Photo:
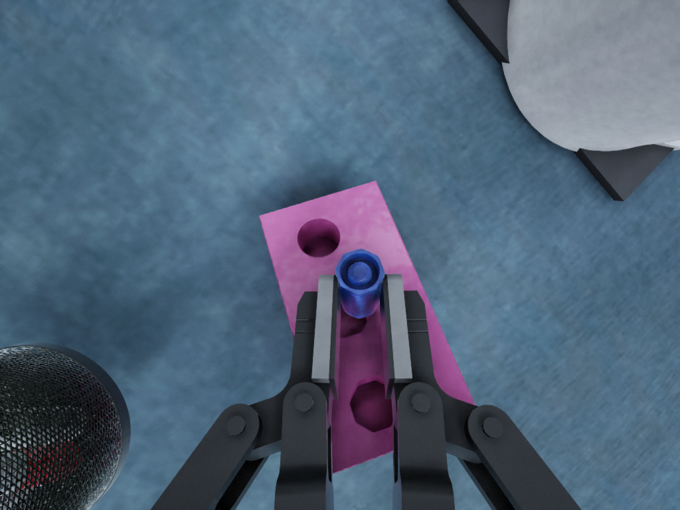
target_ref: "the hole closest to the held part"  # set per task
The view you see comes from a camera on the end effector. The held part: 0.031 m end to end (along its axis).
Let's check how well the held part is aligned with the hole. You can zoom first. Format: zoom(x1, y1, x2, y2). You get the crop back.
zoom(300, 250, 420, 370)
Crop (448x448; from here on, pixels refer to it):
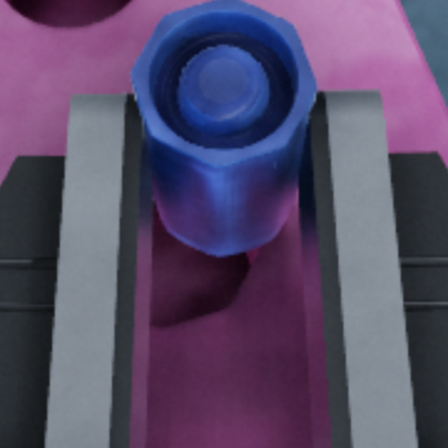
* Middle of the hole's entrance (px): [168, 236]
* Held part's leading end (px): [223, 187]
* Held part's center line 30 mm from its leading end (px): [223, 83]
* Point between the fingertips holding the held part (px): [226, 202]
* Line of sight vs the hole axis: 16°
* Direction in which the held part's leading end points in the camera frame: [0.05, 0.41, 0.91]
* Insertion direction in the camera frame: [0.03, 0.40, 0.91]
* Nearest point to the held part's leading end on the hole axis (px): [166, 211]
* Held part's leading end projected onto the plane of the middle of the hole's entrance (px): [222, 213]
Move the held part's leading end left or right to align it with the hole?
Left
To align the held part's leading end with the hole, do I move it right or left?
Left
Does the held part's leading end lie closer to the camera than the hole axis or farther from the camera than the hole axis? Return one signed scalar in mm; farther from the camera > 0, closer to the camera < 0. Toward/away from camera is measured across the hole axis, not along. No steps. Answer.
2.6
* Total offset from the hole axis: 6.7 mm
